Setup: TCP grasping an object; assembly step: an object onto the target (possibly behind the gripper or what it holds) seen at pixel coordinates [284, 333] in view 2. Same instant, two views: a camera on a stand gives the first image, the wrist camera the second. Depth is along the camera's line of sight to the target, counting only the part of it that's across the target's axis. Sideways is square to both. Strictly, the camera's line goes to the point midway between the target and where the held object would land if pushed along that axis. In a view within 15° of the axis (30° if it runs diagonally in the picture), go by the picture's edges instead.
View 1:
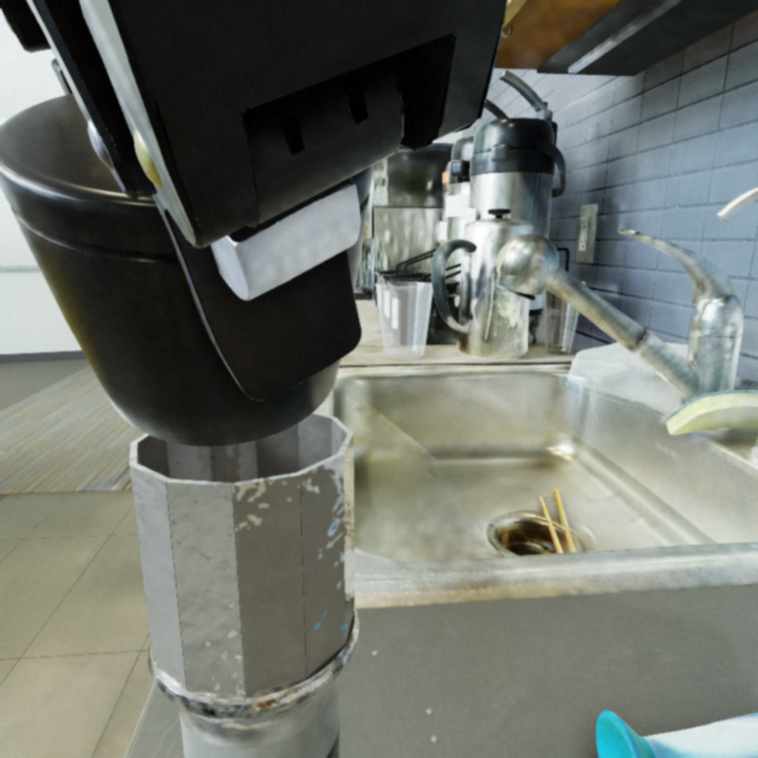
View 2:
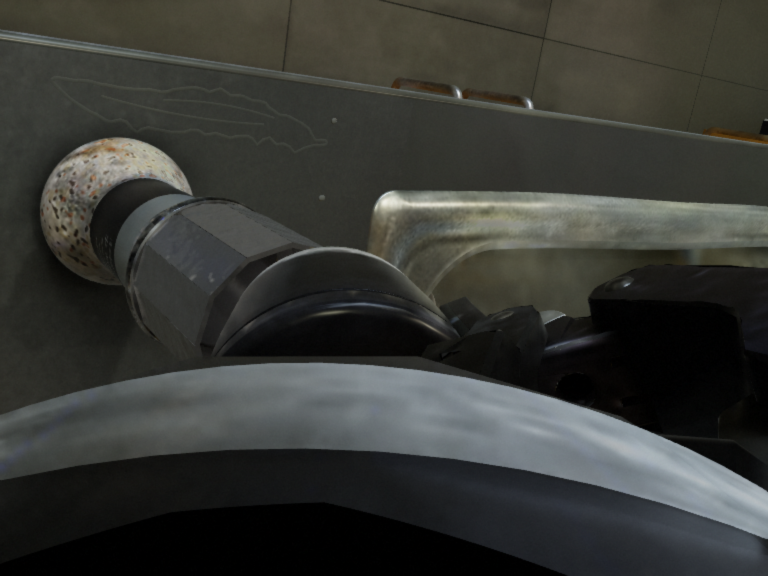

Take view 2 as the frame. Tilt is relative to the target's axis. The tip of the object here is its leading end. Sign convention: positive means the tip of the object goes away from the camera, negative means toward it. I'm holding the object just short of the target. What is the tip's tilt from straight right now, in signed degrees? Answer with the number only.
22
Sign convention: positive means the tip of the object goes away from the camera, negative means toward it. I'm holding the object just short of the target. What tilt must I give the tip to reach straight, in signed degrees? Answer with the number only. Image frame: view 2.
-22
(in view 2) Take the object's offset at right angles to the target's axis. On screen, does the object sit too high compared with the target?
Yes
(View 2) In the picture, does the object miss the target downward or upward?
It misses upward in the picture.
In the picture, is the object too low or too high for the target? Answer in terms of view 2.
It's too high in the picture.
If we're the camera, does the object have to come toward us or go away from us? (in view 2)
toward us
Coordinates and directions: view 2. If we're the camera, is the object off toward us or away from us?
away from us
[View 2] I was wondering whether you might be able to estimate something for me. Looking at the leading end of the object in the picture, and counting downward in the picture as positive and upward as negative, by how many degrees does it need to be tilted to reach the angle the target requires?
+18°
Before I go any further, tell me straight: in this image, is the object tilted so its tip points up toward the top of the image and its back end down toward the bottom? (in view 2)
Yes
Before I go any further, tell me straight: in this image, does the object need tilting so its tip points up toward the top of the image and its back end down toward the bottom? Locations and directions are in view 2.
No
